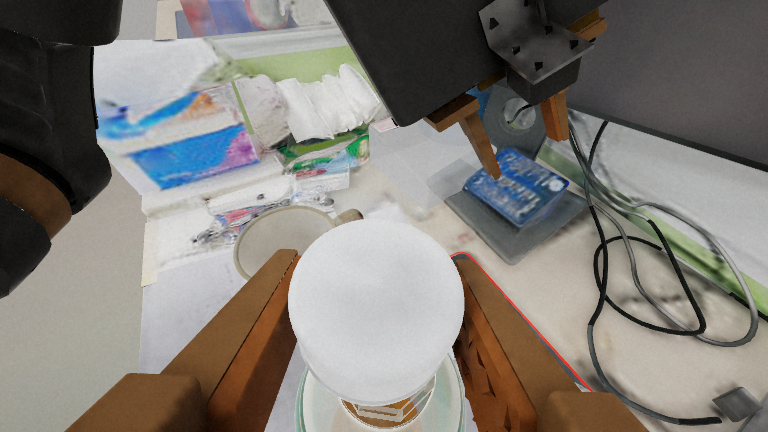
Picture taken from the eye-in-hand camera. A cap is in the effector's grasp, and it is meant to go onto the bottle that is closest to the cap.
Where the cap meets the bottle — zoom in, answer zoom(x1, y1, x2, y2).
zoom(220, 142, 510, 432)
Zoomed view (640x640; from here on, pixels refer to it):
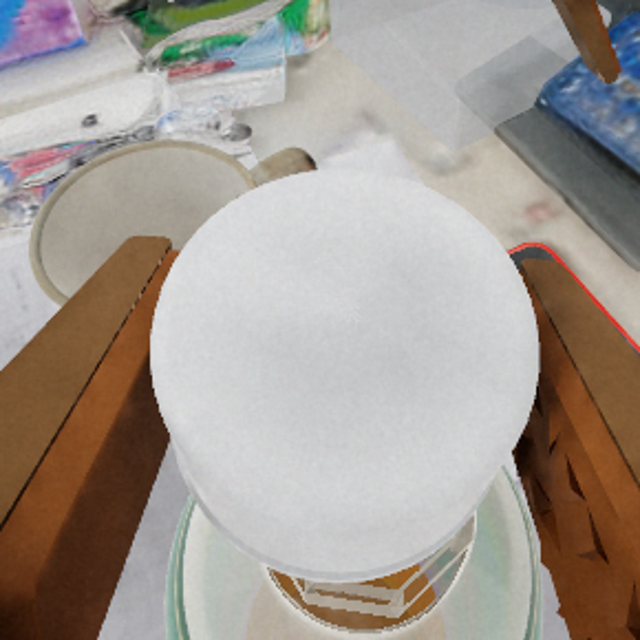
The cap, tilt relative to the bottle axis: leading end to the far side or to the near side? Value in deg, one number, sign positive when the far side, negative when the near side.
2
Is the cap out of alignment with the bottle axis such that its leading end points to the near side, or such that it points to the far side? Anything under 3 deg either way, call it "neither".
neither
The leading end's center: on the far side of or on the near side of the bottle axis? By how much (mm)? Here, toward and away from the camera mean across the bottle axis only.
2.4 mm to the far side
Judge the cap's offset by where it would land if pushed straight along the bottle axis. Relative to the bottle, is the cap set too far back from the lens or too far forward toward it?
Too far back from the lens, 2.4 mm.
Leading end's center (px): [340, 390]
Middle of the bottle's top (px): [367, 472]
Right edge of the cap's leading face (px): [501, 405]
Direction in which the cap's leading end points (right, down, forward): [-0.07, 0.65, 0.75]
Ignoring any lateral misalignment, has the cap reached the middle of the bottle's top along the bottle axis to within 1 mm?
No
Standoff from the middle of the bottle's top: 15.6 mm
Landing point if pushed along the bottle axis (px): [339, 447]
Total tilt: 3 deg
